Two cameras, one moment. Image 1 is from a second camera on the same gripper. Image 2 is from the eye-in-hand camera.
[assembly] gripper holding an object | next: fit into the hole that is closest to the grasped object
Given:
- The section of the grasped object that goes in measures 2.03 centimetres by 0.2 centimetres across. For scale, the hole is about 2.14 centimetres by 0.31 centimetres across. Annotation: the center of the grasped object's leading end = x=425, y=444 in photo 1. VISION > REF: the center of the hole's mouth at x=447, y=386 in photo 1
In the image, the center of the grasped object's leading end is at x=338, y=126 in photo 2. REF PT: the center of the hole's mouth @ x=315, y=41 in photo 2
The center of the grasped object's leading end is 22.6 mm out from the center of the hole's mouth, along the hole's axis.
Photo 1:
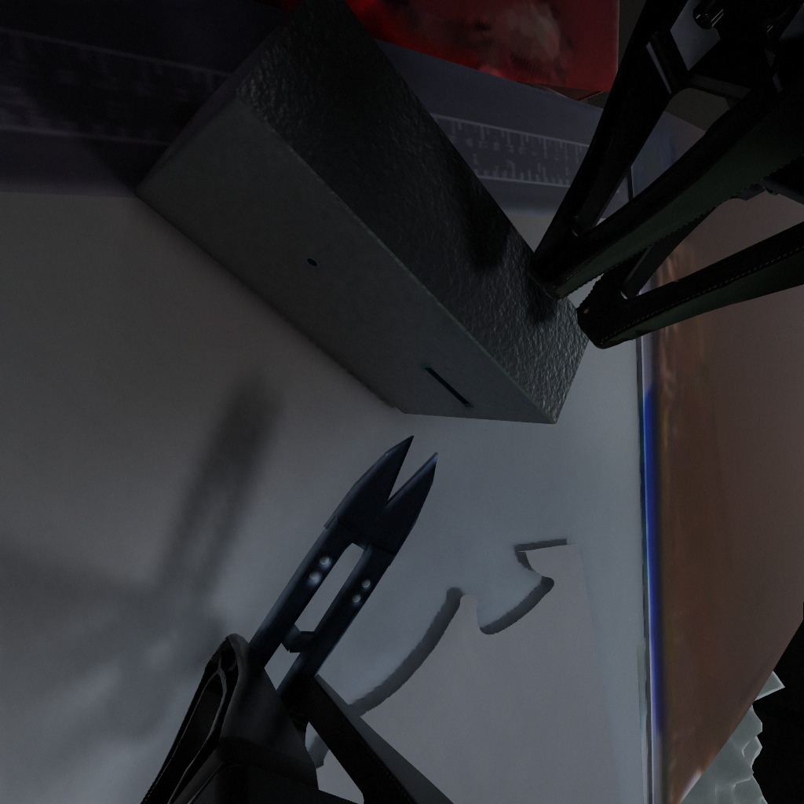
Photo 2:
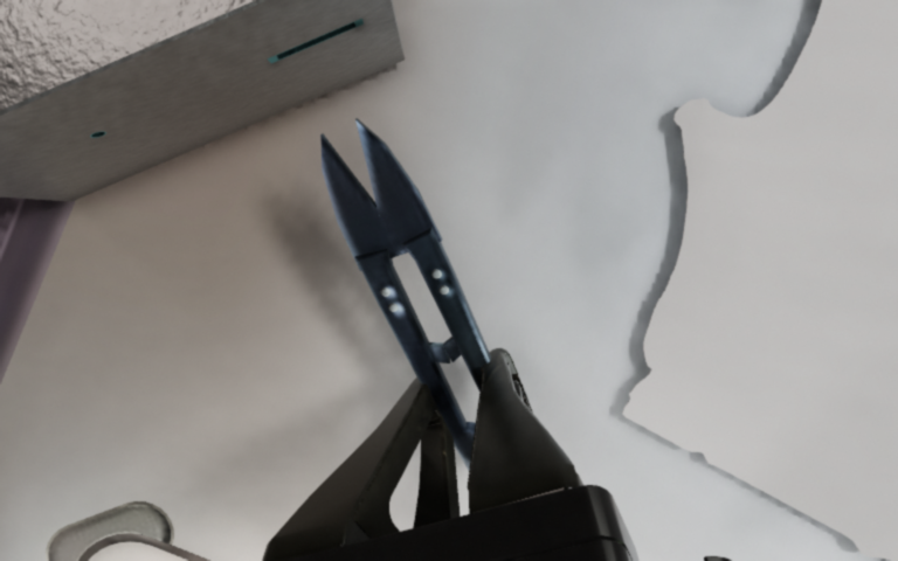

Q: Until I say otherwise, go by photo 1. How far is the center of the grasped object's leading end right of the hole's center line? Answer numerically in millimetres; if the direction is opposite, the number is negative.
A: 1.5
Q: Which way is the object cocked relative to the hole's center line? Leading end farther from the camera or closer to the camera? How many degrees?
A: Closer, 12°
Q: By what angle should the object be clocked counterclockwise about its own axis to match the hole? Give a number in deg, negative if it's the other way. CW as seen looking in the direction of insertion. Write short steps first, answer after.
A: Across its leading end, its midline runs from x=411, y=434 to x=438, y=453
Matched to the hole, that would run from x=413, y=435 to x=436, y=452
So it's rolled about 13° counterclockwise
=> -13
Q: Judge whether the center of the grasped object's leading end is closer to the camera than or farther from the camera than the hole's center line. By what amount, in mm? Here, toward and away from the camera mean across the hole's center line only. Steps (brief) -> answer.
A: Photo 1: leading end at x=425, y=444, hole at x=447, y=386
Photo 2: leading end at x=338, y=126, hole at x=315, y=41
Let g be the gap along the axis, d the offset away from photo 1's camera, and s the offset to the right in photo 1
s ≈ 1.5 mm
In photo 1 it looks 18.8 mm out along the axis: 0.93 g + 0.38 d = 18.8
In photo 2 it looks -3.0 mm across the axis (right is positive): 0.7 d + 0.72 s = -3.0
Solving: g = 22.6 mm, d = -5.8 mm
=> Closer, 5.8 mm
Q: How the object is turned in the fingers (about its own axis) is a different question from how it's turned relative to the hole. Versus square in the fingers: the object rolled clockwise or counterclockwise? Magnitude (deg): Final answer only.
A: Counterclockwise, 1°
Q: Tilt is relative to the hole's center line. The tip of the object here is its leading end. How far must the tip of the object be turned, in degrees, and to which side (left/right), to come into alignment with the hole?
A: 8 degrees, left
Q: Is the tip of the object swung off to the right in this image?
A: Yes.
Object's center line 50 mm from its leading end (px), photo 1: x=331, y=585
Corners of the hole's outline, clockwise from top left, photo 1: x=423, y=367, x=430, y=367, x=469, y=403, x=463, y=403
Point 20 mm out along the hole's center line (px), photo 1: x=422, y=439
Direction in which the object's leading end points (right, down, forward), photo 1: [0.55, -0.83, 0.11]
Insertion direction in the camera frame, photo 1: [0.43, -0.85, 0.32]
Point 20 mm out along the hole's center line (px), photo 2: x=347, y=116
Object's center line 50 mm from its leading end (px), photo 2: x=421, y=297
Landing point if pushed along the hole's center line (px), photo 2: x=301, y=38
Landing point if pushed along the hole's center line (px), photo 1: x=454, y=382
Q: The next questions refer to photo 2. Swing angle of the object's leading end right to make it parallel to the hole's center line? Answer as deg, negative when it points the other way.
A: 3
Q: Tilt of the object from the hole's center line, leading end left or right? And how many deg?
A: Left, 3°
